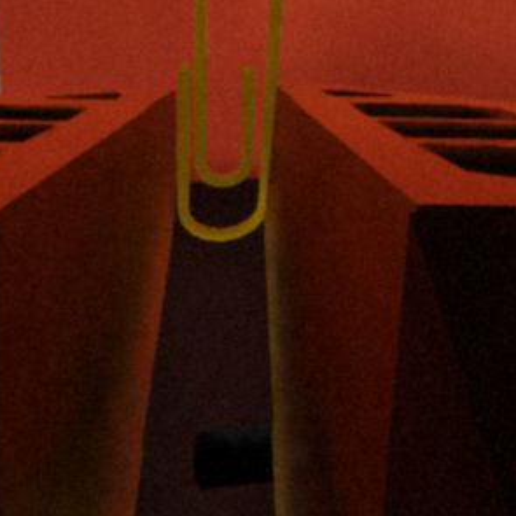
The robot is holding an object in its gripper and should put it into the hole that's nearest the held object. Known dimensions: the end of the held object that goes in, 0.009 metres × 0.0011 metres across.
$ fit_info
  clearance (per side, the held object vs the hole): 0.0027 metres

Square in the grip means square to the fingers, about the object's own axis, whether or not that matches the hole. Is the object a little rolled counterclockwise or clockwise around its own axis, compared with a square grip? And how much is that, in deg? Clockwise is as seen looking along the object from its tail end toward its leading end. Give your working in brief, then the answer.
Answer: Across its leading end, its midline runs from (189, 241) to (255, 236)
Square in the fingers, that would run from (189, 238) to (255, 239)
So it's rolled about 6° counterclockwise
=> 6° counterclockwise
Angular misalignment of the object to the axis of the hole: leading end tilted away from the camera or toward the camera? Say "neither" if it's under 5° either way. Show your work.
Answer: Leading end at (222, 239)
20 mm back along its center line: (226, 78)
If it were straight, that would be at (229, 81)
The difference has a component of 2.6 px away from the camera
At about 7.53 px/mm, that's 2.6 / 7.53 = 0.3 mm
Its tail end leans asin(0.3 / 20) = 1° that way, so its leading end points toward the camera
=> neither
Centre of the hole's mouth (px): (255, 453)
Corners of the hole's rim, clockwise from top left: (191, 432), (313, 419), (321, 475), (193, 490)
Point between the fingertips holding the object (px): (226, 161)
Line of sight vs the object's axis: 42°
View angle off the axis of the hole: 31°
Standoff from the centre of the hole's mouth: 34.4 mm
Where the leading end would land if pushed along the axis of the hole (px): (213, 449)
